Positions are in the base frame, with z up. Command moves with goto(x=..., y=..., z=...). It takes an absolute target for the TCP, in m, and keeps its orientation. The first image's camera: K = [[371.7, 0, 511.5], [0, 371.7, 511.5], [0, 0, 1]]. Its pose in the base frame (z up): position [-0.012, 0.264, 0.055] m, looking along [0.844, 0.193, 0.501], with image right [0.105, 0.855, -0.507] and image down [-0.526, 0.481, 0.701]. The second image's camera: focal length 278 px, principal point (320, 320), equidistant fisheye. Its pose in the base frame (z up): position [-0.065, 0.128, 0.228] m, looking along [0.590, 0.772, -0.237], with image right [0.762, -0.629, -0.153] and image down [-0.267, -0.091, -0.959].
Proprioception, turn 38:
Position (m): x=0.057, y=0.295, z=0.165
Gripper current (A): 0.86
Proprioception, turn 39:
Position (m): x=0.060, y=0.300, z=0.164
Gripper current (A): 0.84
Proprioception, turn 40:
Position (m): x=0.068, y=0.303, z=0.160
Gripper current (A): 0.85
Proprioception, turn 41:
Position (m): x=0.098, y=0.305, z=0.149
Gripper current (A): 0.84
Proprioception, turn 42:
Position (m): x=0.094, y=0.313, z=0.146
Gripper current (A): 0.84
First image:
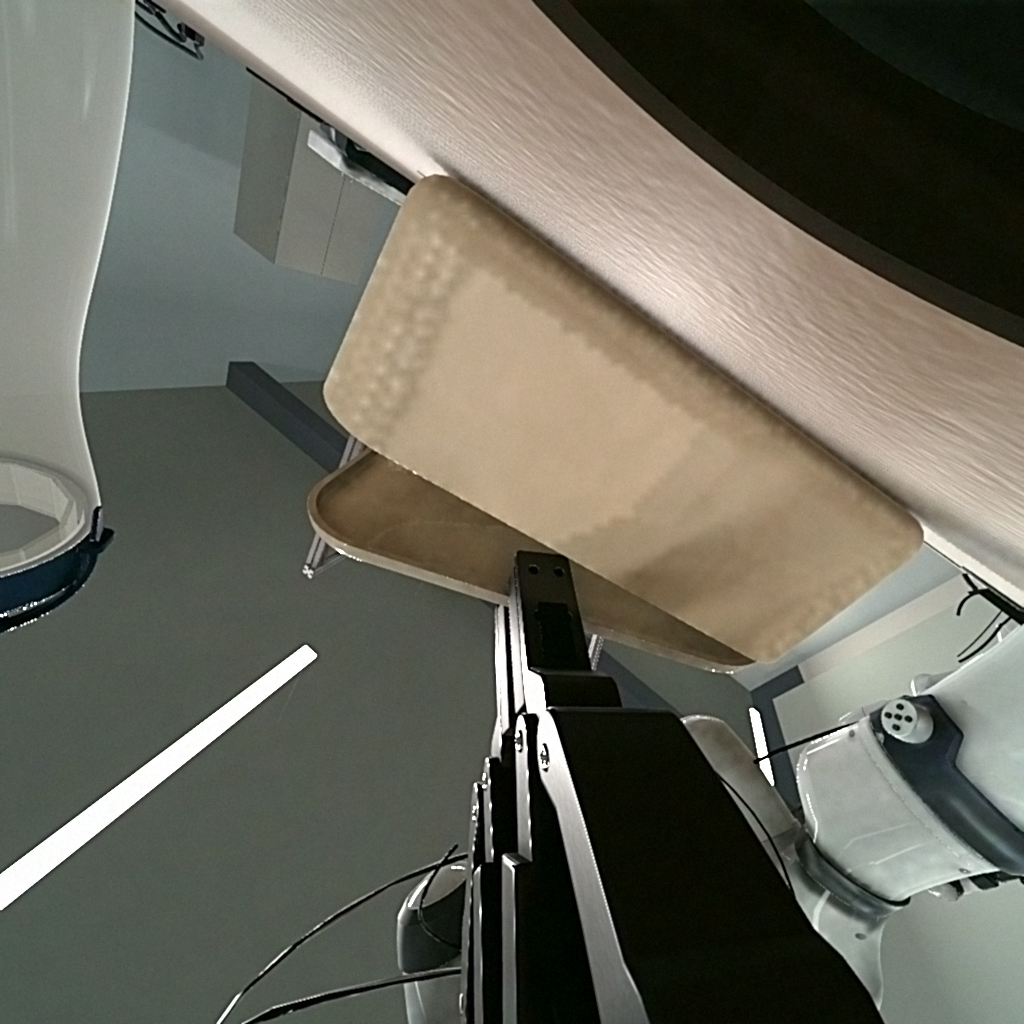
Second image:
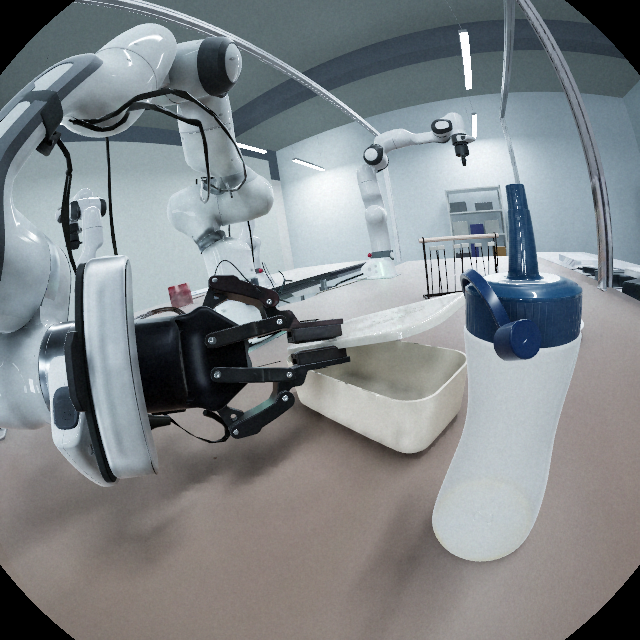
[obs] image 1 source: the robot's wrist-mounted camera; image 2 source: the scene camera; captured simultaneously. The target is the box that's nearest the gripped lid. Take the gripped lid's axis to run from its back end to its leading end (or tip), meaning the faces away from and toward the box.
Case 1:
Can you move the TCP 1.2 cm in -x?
goto(x=0.082, y=0.313, z=0.146)

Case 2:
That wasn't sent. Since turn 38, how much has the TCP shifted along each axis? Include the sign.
x=0.037, y=0.018, z=-0.019
